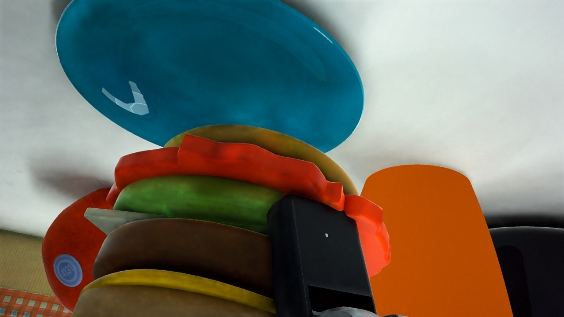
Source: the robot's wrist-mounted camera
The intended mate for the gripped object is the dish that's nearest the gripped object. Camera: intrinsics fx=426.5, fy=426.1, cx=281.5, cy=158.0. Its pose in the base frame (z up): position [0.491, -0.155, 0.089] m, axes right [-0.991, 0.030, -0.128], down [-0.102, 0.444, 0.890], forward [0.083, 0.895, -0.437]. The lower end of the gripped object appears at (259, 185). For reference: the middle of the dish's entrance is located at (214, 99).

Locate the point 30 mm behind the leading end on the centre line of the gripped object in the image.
(234, 278)
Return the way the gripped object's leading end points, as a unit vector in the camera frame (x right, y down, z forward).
[0.19, -0.79, 0.58]
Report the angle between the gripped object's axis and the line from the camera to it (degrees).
58.5°
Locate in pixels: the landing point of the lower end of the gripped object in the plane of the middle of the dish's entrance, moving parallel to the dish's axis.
(272, 110)
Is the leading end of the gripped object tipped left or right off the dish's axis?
Right
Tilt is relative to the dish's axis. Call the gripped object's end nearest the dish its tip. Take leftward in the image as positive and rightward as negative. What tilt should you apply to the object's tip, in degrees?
5.8°
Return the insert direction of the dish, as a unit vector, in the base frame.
[0.00, 0.00, -1.00]
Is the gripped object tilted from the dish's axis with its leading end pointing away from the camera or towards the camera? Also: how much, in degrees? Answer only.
Away, 9.3°
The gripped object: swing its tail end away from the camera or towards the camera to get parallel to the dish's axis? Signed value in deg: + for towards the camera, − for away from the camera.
-9.3
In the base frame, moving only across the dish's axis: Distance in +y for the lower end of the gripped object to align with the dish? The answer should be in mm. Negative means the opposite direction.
-3.1
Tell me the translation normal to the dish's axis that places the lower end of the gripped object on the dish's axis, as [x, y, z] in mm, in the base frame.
[19.3, -3.1, 0.0]
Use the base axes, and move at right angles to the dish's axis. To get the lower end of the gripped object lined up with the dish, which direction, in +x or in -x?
+x
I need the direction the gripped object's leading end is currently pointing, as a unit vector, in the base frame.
[-0.06, 0.18, -0.98]
